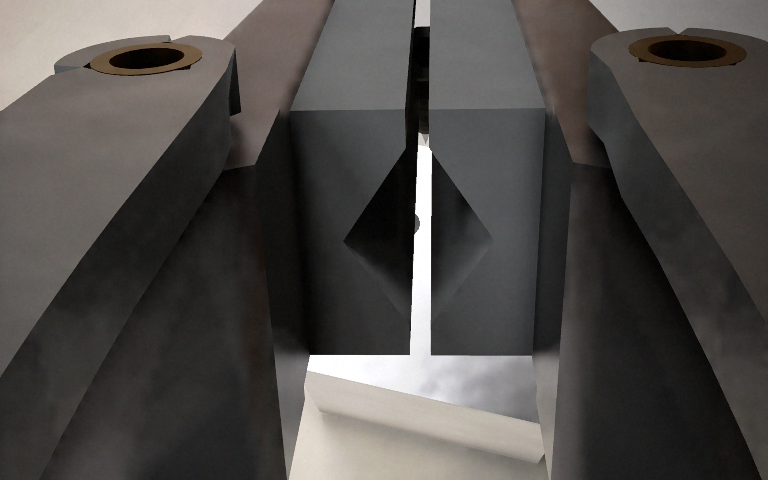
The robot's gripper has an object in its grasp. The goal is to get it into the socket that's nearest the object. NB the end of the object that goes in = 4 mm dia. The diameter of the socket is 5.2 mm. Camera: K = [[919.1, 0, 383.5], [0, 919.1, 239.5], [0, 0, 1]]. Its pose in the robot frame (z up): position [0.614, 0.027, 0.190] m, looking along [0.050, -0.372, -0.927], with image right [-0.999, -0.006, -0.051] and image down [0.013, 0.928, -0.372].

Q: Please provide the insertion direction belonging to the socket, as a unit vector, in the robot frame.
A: [0.00, 0.00, -1.00]
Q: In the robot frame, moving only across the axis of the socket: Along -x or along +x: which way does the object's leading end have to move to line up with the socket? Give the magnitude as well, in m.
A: 0.0039 m +x
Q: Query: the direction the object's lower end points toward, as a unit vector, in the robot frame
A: [0.00, -0.06, -1.00]
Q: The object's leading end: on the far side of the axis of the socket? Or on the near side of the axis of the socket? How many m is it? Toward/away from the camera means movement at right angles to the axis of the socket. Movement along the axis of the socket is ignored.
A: 0.0002 m to the far side
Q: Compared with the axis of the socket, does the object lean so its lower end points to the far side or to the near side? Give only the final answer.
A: far side
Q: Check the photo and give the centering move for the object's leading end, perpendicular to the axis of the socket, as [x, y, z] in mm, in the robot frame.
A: [3.9, 0.4, 0.0]
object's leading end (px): (425, 144)
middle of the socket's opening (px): (405, 223)
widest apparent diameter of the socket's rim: 29 px
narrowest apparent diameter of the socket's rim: 26 px
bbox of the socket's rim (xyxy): [391, 210, 420, 236]
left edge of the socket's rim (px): (391, 224)
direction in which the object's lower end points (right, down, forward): [0.05, 0.32, 0.95]
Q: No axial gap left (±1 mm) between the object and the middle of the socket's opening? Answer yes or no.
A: no
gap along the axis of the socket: 0.0296 m
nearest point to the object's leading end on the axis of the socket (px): (399, 146)
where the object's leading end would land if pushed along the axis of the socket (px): (427, 221)
